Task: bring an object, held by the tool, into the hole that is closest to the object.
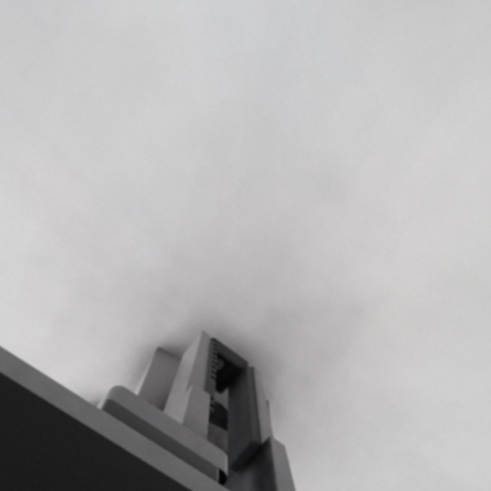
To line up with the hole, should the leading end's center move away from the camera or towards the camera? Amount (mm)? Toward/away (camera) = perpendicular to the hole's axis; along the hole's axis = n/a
towards, 8.8 mm

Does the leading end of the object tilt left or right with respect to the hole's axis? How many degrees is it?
left, 10°

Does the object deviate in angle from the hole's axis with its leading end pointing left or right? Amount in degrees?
left, 10°

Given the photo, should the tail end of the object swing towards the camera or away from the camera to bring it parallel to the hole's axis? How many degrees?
away, 2°

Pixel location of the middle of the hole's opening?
[212, 411]

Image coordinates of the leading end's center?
[202, 384]

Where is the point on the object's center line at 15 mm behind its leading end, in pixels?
[225, 357]

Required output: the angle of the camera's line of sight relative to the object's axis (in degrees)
63°

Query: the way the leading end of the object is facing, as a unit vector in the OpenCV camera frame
[-0.63, 0.73, 0.28]

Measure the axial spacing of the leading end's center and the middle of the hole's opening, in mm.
3.3 mm

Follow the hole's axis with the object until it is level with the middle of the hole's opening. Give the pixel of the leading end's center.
[198, 390]
